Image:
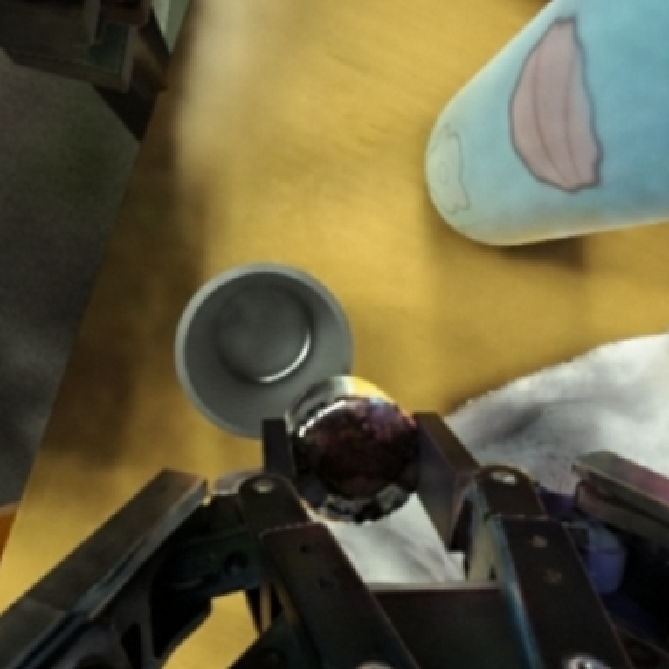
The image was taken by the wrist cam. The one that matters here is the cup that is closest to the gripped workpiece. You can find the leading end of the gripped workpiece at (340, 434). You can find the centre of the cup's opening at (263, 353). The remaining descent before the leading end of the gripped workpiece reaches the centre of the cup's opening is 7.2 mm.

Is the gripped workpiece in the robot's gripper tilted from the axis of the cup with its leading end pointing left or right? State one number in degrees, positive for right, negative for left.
0
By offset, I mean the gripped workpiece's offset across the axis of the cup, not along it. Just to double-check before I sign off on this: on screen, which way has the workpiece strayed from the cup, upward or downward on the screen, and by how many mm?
Downward, 24.7 mm
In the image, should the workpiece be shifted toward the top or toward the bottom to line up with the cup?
Toward the top
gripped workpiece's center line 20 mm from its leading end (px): (350, 452)
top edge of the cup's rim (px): (264, 271)
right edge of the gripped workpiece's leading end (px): (399, 434)
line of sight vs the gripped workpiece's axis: 17°
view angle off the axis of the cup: 7°
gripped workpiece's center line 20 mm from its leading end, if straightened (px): (349, 451)
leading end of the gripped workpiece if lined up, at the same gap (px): (263, 356)
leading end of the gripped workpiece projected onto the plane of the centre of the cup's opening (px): (337, 428)
